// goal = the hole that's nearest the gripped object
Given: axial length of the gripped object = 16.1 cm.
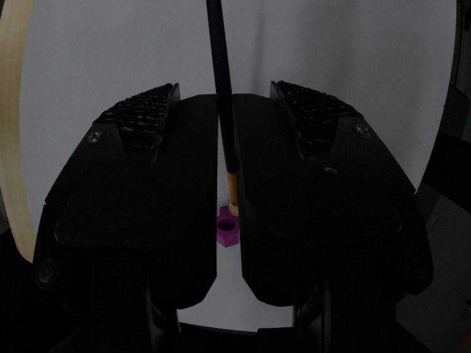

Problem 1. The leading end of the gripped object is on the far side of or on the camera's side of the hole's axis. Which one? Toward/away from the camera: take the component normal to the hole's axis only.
far side
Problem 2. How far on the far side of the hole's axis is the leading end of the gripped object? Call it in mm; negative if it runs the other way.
1.7
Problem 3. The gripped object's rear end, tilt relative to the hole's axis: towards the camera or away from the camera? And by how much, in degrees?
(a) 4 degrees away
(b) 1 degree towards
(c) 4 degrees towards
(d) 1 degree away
c
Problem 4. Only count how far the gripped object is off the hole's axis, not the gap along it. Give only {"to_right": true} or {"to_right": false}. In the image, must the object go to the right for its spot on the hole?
{"to_right": false}
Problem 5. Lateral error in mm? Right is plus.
9.7 mm
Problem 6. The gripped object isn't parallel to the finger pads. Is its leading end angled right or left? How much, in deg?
4 degrees right
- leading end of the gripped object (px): (237, 213)
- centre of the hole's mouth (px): (226, 224)
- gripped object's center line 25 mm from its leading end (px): (235, 194)
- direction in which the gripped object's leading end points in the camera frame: [0.07, 0.62, 0.78]
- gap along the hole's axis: 11.3 mm
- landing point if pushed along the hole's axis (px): (238, 221)
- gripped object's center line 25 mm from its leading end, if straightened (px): (235, 192)
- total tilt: 4 degrees
